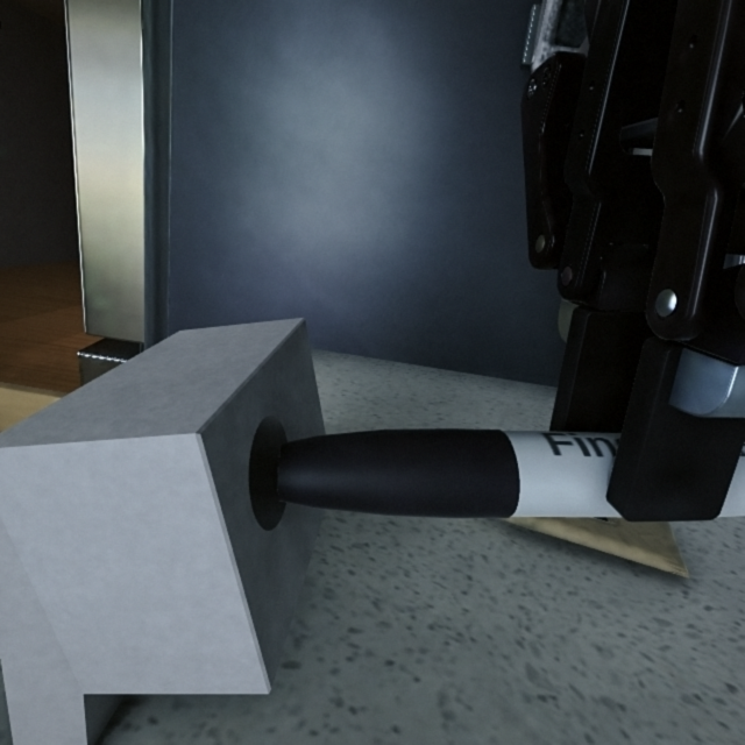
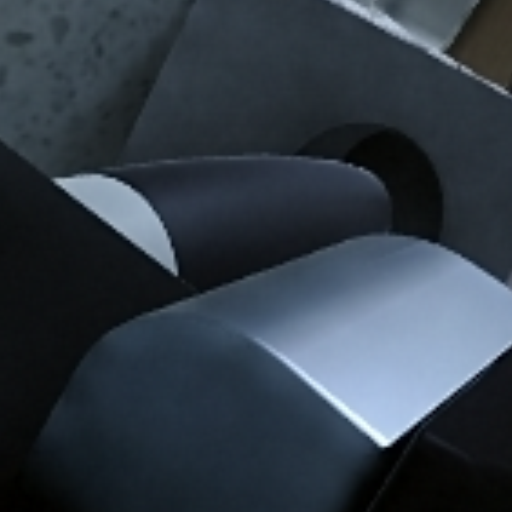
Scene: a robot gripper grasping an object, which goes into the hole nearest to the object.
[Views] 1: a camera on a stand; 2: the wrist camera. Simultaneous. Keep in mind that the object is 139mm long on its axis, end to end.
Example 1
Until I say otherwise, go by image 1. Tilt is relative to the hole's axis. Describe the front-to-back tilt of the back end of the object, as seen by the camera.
Leaning away from the camera
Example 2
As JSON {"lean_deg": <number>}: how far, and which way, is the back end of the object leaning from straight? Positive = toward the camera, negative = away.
{"lean_deg": -14}
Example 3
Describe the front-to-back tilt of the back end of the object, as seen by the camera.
Leaning away from the camera
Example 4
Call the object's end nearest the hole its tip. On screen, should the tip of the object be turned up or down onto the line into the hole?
down
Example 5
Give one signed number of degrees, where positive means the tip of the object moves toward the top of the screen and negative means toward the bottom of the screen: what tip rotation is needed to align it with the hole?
-4
